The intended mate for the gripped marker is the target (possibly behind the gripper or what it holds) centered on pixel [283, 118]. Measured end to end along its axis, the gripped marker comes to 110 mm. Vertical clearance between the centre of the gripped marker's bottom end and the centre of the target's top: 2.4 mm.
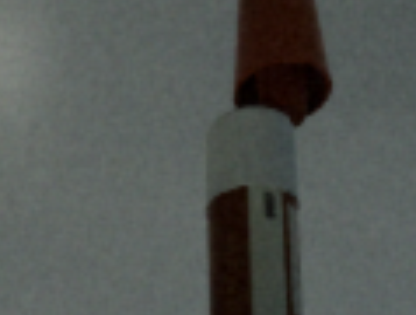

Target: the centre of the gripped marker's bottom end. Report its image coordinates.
(249, 134)
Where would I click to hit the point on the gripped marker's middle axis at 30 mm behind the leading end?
(254, 274)
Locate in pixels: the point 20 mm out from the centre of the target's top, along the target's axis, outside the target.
(290, 210)
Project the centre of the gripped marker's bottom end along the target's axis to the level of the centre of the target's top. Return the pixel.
(248, 123)
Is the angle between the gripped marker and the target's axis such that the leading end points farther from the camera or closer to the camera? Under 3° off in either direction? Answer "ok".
ok
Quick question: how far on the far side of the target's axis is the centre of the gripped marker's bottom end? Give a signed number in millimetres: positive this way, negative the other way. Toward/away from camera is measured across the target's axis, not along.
+0.1
